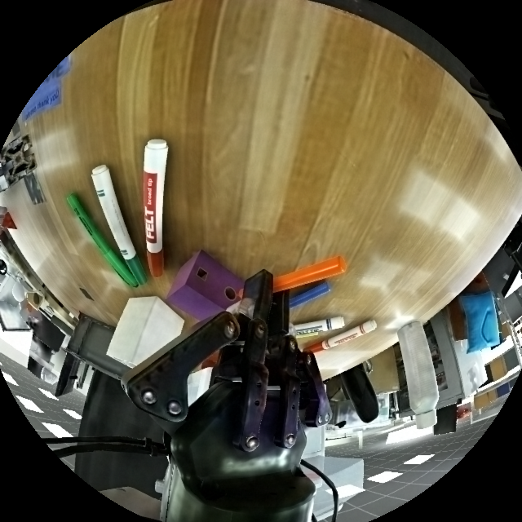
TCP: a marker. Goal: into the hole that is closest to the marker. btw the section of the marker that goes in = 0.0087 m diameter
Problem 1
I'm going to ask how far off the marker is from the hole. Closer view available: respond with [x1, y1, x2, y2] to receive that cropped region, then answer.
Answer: [180, 260, 280, 360]
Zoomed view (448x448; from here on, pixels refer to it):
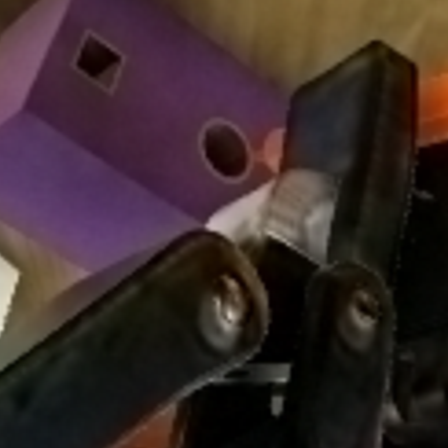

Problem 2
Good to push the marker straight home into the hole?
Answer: No. Swing the marker's back end 6° up in the image and 13° away from the camera, pivoting on its leading end. Move the marker 0.4 cm up in the image and 0.2 cm toward the camera. Then slide it straight in.

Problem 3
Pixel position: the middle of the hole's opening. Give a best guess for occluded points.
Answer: (226, 150)

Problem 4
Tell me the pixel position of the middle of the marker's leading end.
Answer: (253, 159)

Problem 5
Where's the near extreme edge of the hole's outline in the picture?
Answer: (207, 159)

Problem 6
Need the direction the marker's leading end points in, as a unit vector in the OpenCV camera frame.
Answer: [-0.65, 0.29, 0.70]

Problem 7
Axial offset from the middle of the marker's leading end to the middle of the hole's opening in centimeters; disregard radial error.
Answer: 0.3 cm

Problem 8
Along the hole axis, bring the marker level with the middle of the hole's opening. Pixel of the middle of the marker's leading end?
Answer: (241, 165)

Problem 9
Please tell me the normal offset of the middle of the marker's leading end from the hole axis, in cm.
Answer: 0.4 cm
